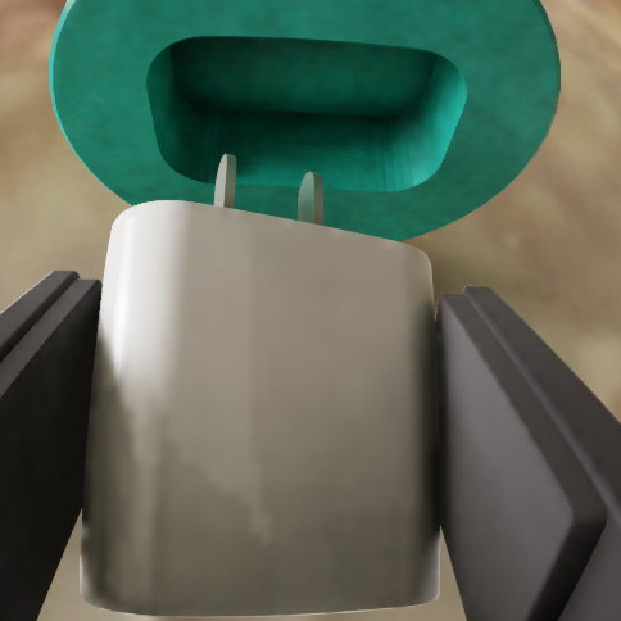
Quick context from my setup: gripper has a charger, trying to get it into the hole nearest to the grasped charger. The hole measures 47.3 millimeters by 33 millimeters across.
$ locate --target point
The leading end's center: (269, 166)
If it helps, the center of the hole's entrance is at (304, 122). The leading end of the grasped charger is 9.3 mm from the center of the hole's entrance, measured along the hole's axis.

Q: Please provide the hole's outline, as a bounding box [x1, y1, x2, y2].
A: [146, 36, 466, 191]

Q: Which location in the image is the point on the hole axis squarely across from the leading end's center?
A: (304, 167)

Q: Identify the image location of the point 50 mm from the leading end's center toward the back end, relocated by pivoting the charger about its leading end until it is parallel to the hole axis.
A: (254, 527)

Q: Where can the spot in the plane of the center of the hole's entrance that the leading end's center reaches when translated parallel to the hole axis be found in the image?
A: (271, 121)

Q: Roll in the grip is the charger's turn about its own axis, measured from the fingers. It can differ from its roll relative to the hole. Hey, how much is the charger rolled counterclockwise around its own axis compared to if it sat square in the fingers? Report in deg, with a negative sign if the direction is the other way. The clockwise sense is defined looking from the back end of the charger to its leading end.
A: -18.9

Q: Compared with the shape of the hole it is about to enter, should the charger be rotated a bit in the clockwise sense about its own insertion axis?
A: No

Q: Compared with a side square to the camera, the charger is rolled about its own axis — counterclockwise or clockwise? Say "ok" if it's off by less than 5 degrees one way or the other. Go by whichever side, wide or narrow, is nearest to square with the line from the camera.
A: clockwise

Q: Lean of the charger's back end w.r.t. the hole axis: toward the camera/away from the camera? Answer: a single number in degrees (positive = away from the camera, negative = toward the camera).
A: 6.5

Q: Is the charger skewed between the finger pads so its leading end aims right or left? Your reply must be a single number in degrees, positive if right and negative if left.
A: -0.7

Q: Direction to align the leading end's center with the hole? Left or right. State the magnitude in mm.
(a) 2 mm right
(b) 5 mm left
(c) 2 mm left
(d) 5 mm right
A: d

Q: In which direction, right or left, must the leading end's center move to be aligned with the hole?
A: right

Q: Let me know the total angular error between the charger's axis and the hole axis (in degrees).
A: 6.5 degrees
